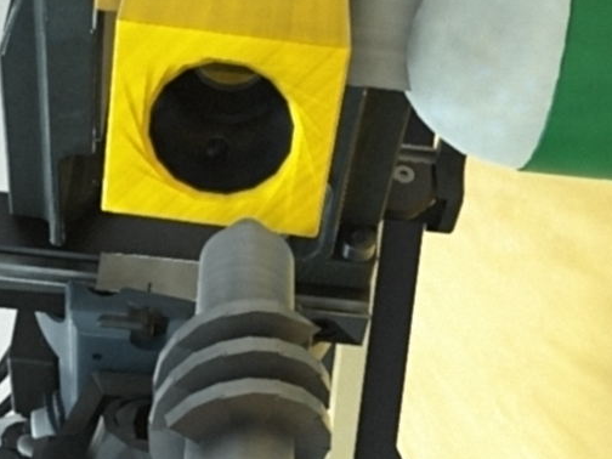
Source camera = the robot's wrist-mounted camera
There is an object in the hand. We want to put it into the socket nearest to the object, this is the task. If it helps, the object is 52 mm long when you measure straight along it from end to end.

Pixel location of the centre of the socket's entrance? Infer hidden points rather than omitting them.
[219, 132]

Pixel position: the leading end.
[248, 229]

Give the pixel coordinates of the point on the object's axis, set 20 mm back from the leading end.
[241, 404]

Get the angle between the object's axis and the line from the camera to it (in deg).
36°

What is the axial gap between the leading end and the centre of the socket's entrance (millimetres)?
18.9 mm

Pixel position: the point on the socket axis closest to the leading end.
[209, 246]

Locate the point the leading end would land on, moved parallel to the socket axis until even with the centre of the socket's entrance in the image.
[253, 116]

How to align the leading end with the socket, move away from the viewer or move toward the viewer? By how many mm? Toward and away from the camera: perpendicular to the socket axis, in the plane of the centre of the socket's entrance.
Away, 1.8 mm

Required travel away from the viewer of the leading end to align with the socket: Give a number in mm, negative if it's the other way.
1.8

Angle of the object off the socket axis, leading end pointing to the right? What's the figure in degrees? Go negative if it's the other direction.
0

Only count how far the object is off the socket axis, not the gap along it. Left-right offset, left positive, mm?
-2.9 mm

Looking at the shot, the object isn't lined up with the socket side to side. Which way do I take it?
Left

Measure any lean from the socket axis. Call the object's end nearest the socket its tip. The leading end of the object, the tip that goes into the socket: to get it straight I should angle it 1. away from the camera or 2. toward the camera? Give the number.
1

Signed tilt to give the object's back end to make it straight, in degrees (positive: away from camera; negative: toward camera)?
-4°
